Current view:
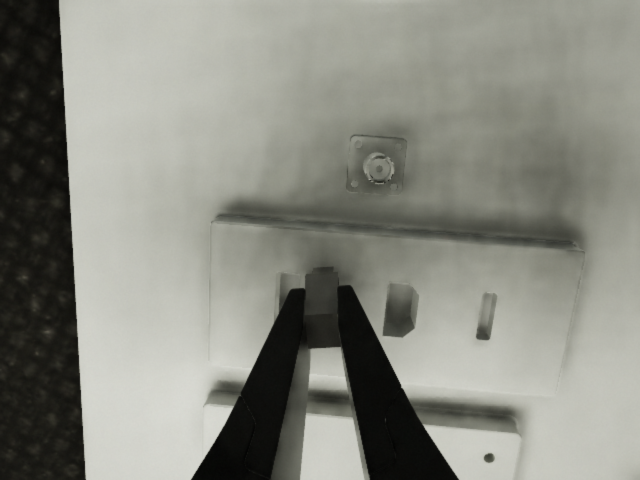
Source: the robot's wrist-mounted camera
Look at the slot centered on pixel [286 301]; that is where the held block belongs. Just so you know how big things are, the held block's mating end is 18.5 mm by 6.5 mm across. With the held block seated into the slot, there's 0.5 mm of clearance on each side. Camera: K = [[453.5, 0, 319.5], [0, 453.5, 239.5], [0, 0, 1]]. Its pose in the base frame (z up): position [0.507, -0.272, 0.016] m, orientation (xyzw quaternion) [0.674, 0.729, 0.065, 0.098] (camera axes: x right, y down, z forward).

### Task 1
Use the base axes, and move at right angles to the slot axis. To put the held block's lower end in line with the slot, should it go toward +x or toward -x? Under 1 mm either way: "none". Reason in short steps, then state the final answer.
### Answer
Move to the right ≈ -11.7 mm, along [0.16, 0.99, 0.00]
Move further from the camera ≈ 6.2 mm, along [0.99, -0.16, 0.00]
x: -11.7 × 0.16 + 6.2 × 0.99 = 4.3 mm
Answer: +x

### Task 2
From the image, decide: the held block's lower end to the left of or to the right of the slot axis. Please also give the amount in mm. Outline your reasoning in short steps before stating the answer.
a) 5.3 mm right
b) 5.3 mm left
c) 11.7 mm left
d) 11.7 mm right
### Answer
Leading end at (325, 294), slot at (286, 301)
Gap along the axis ≈ 2.0 mm
Pushed straight in, it lands at (326, 292)
Its miss has a component of 36.0 px to the right
Scale that way ≈ 3.09 px/mm
Offset = 36.0 / 3.09 = 11.7 mm
Answer: d

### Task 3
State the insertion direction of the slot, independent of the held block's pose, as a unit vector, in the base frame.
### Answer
[0.00, 0.00, -1.00]

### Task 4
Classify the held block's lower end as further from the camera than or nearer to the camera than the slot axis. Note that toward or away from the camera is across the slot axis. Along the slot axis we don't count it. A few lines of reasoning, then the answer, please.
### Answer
Leading end at (325, 294), slot at (286, 301)
Gap along the axis ≈ 2.0 mm
Pushed straight in, it lands at (326, 292)
Its miss has a component of 18.0 px nearer to the camera
Scale that way ≈ 2.91 px/mm
Offset = 18.0 / 2.91 = 6.2 mm
Answer: nearer

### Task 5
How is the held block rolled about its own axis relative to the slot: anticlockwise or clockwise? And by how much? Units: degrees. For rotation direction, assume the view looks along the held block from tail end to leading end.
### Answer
9 degrees anticlockwise

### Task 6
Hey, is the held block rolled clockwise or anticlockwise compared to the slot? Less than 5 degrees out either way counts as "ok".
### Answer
anticlockwise
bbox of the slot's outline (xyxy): [273, 271, 300, 330]
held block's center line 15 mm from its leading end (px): (324, 314)
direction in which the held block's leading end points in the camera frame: [0.04, -0.26, 0.97]
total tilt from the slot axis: 2 degrees
